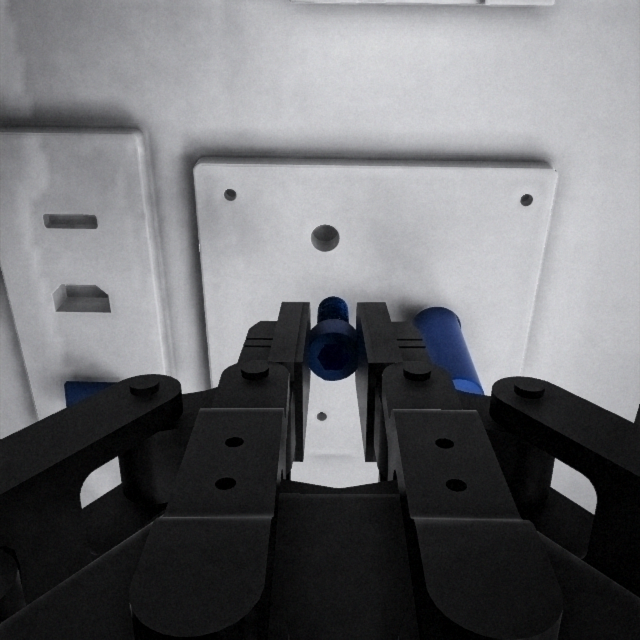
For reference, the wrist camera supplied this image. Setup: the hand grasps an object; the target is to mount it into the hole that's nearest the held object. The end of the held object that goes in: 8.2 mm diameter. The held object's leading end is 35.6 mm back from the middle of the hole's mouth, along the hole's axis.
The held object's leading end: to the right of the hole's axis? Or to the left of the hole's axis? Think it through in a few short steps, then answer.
Leading end at [332, 310], hole at [325, 238]
Gap along the axis ≈ 35.6 mm
Pushed straight in, it lands at [332, 258]
Its miss has a component of 7.6 px right
Scale that way ≈ 3.15 px/mm
Offset = 7.6 / 3.15 = 2.4 mm
Final answer: right
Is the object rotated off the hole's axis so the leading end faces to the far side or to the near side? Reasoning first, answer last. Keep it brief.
If it were straight, the object would be seen about 27° from end-on
It's seen about 23° from end-on
Its tail end leans 27 - 23 = 4° to the near side, so its leading end points to the far side
Final answer: far side
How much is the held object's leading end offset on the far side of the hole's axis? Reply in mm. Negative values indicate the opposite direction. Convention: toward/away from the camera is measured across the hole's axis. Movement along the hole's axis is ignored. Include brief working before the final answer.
Leading end at [332, 310], hole at [325, 238]
Gap along the axis ≈ 35.6 mm
Pushed straight in, it lands at [332, 258]
Its miss has a component of 20.5 px to the far side
Scale that way ≈ 2.94 px/mm
Offset = 20.5 / 2.94 = 7.0 mm
Final answer: 7.0
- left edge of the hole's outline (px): [310, 238]
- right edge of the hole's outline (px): [339, 238]
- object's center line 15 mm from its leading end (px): [333, 333]
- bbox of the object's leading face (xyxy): [317, 295, 348, 324]
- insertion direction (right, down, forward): [0.01, -0.47, 0.88]
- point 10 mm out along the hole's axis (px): [324, 250]
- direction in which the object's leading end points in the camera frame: [0.01, -0.40, 0.92]
